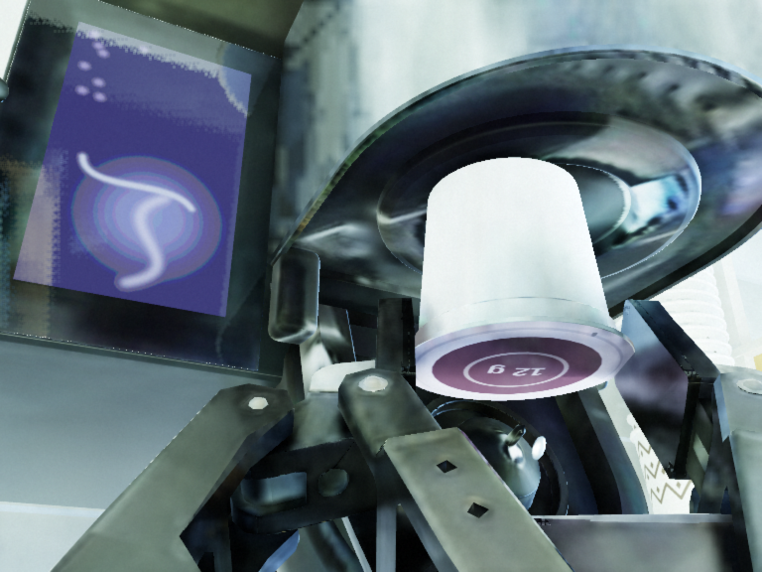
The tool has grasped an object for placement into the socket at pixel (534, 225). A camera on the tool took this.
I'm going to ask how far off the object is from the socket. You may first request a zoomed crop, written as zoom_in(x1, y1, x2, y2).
zoom_in(292, 0, 762, 470)
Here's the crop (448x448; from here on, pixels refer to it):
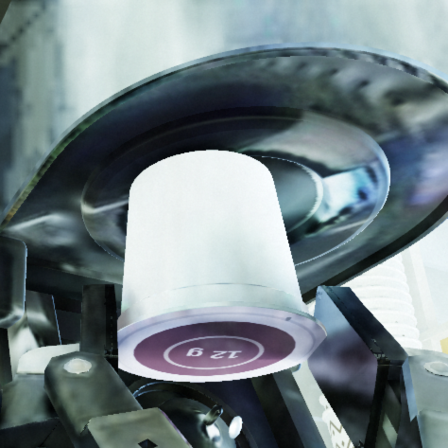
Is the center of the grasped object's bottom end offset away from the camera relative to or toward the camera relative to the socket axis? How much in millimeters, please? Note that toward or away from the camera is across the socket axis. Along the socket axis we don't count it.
Toward, 19 mm
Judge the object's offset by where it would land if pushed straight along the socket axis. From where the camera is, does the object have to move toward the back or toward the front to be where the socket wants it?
back
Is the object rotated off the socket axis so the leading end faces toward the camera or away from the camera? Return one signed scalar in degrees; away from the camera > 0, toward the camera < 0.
-1
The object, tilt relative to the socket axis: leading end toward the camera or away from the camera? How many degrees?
Toward, 1°
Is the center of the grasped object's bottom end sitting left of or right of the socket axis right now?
Left
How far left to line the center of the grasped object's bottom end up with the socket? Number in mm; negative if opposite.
-7
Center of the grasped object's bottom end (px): (200, 189)
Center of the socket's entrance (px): (230, 215)
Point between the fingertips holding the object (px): (208, 320)
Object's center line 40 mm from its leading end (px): (212, 333)
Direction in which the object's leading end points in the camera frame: [0.00, -0.90, 0.44]
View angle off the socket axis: 59°
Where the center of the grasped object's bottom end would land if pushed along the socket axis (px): (199, 180)
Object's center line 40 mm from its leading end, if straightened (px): (212, 332)
